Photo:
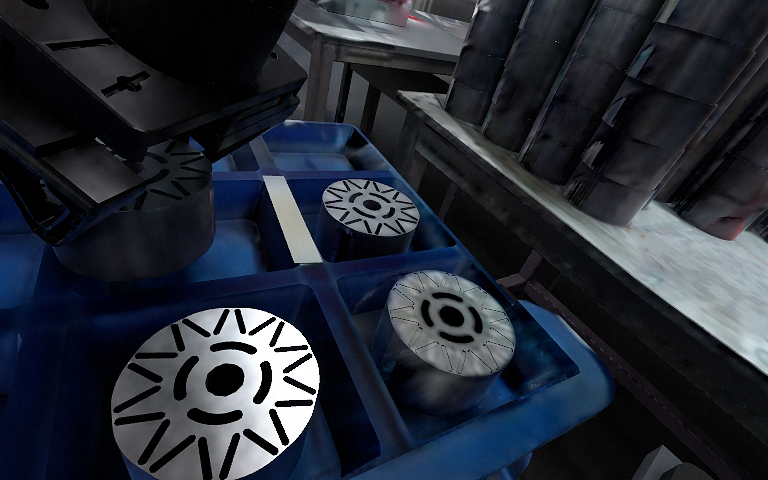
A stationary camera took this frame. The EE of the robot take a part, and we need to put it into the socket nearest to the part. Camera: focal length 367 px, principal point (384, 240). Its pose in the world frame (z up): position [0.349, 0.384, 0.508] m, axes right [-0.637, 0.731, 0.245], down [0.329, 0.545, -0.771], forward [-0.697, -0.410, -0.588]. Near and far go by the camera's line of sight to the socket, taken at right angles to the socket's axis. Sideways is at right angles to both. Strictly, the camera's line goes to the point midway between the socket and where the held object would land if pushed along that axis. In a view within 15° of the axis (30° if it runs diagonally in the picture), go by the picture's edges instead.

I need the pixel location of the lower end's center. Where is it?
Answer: (141, 232)
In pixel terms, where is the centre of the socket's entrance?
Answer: (192, 224)
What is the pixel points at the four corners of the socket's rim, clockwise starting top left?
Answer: (88, 182), (263, 179), (301, 268), (70, 300)
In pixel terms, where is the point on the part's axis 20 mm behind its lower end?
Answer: (135, 202)
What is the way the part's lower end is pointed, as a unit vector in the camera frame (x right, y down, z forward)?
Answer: [-0.23, 0.77, 0.60]
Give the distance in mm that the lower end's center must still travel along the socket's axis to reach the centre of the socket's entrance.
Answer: 4.8 mm
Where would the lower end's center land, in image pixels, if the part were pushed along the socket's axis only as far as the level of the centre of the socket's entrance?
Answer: (142, 239)
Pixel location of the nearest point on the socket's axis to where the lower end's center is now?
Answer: (191, 217)
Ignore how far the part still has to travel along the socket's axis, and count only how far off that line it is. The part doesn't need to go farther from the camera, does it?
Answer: Yes, it does.
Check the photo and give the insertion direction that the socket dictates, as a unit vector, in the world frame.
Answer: [0.00, 0.00, -1.00]
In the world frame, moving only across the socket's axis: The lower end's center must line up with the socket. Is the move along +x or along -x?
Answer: -x
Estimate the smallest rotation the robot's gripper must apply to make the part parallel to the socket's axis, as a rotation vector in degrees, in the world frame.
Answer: [0, -1, 0]
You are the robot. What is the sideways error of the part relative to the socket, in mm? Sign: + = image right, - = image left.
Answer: -25.8 mm
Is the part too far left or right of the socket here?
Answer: left
